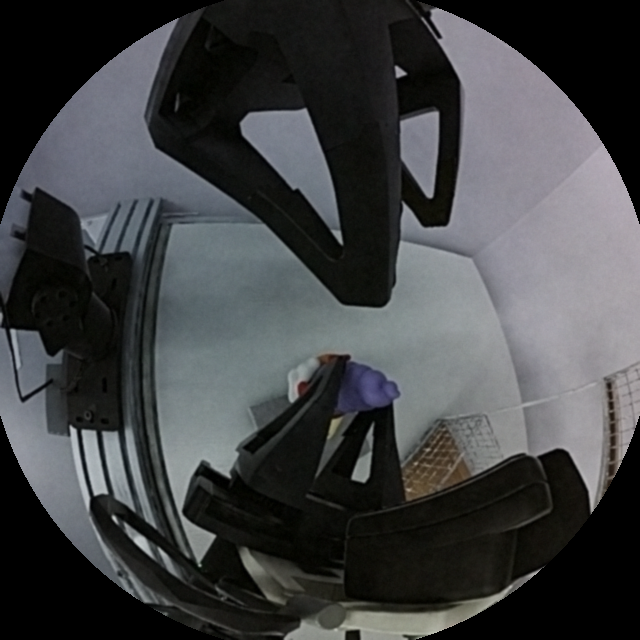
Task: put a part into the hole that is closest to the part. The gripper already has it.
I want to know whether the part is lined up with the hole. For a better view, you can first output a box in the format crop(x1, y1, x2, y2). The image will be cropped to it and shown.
crop(230, 270, 450, 490)
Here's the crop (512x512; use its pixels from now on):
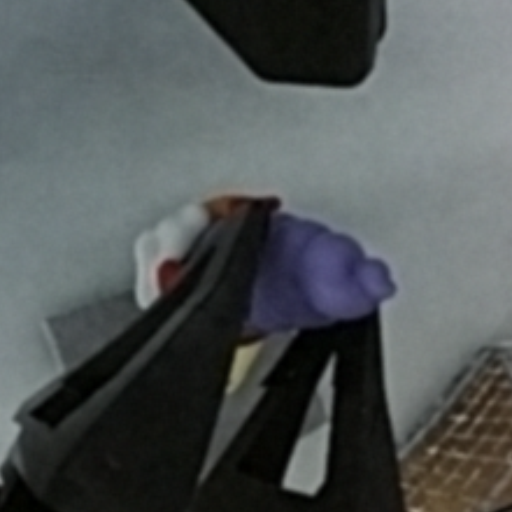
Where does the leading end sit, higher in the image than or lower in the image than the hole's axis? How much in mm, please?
Higher, 30.1 mm
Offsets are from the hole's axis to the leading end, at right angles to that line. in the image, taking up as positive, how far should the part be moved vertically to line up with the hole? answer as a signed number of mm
-30.1 mm
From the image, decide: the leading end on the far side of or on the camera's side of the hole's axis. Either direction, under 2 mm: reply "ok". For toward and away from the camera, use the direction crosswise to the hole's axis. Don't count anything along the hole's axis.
Camera's side
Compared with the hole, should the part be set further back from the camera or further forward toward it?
Further back
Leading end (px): (184, 269)
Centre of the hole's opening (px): (208, 339)
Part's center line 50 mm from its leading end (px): (237, 269)
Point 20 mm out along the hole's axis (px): (226, 339)
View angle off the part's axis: 18°
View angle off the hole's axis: 20°
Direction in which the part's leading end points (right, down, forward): [-0.35, 0.26, 0.90]
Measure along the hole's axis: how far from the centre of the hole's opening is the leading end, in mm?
Can't tell exactly at this size: roughly 13 to 37 mm. A closer look would help.
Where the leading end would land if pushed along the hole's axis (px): (165, 277)
